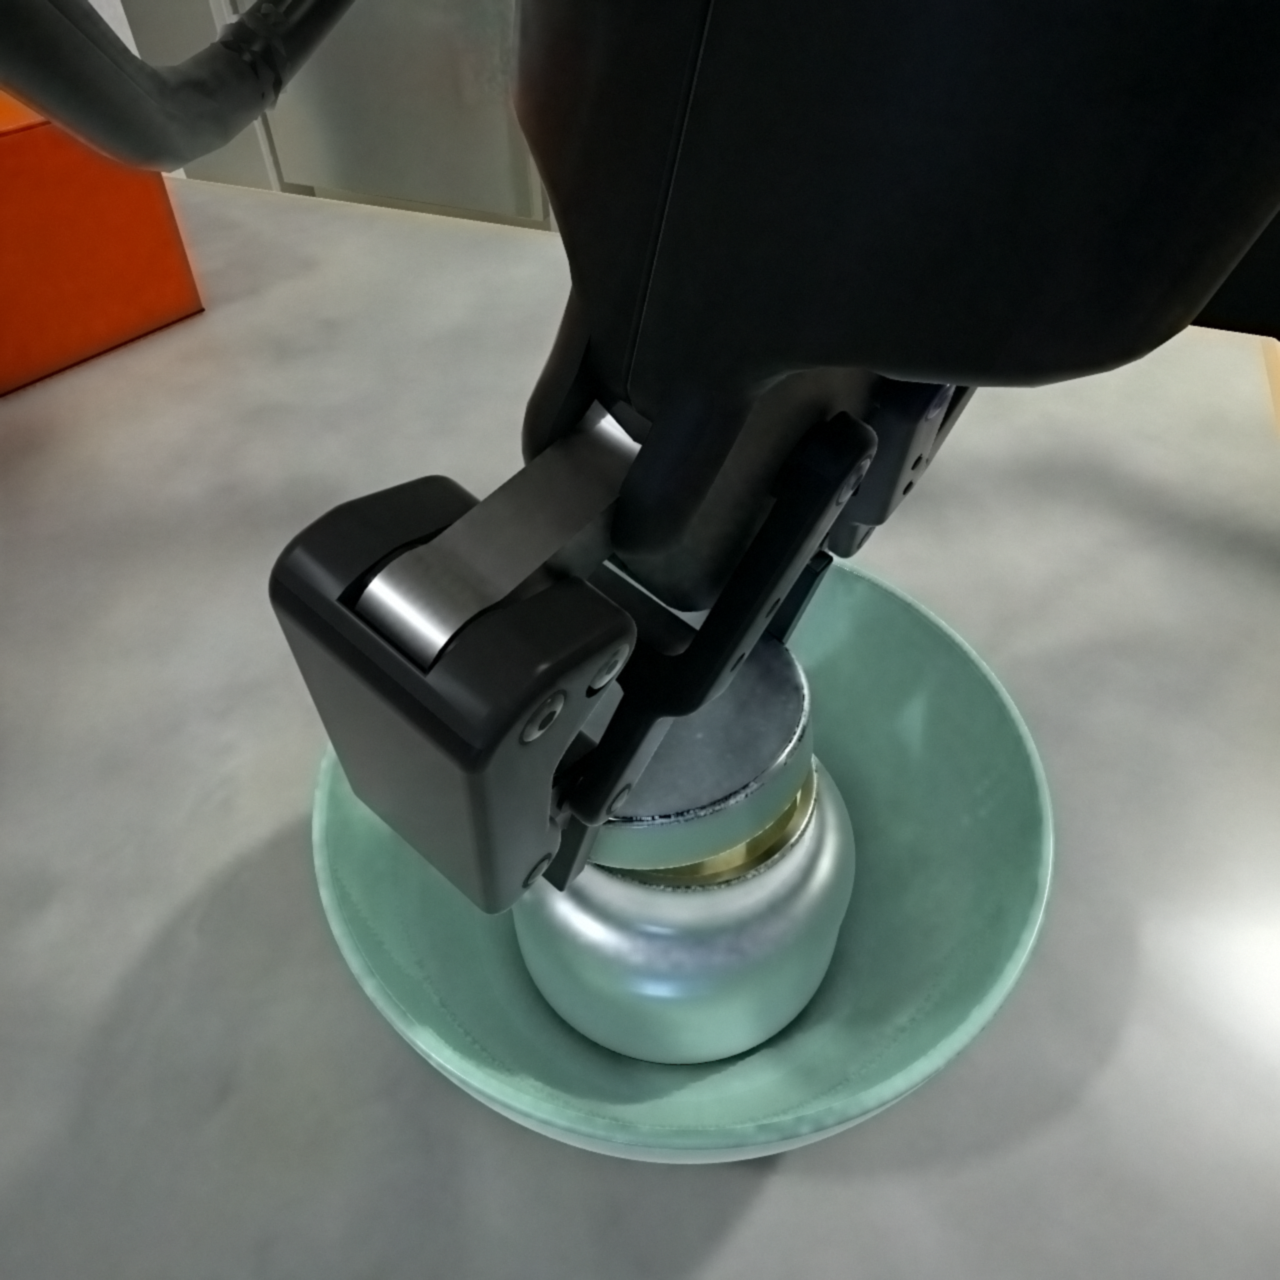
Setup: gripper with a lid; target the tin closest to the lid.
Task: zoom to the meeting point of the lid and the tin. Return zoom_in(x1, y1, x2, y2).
zoom_in(350, 460, 970, 1080)
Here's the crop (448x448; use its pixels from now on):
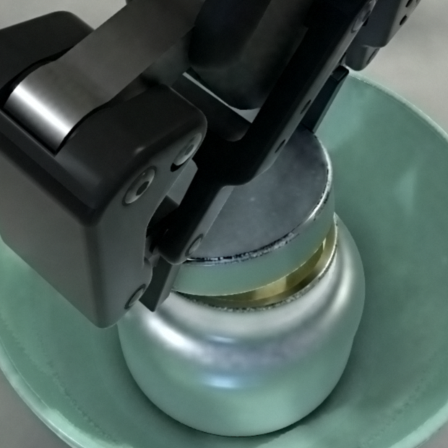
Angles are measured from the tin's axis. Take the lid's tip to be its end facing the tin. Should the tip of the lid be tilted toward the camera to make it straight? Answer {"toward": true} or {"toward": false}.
{"toward": false}
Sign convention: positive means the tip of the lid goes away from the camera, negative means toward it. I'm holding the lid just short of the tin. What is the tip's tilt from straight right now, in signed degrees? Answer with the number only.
-6
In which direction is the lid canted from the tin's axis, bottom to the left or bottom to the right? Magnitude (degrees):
8° right
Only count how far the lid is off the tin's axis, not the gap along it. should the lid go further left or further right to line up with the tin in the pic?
further right
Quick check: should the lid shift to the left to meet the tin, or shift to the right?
It should shift to the right.
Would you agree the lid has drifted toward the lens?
No
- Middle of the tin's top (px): (238, 222)
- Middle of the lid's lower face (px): (223, 206)
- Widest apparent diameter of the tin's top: 200 px
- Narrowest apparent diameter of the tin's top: 162 px
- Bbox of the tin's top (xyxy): [139, 149, 338, 312]
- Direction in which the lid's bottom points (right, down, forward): [0.14, 0.76, 0.63]
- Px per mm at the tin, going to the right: 3.4
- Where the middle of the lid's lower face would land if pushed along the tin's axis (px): (223, 217)
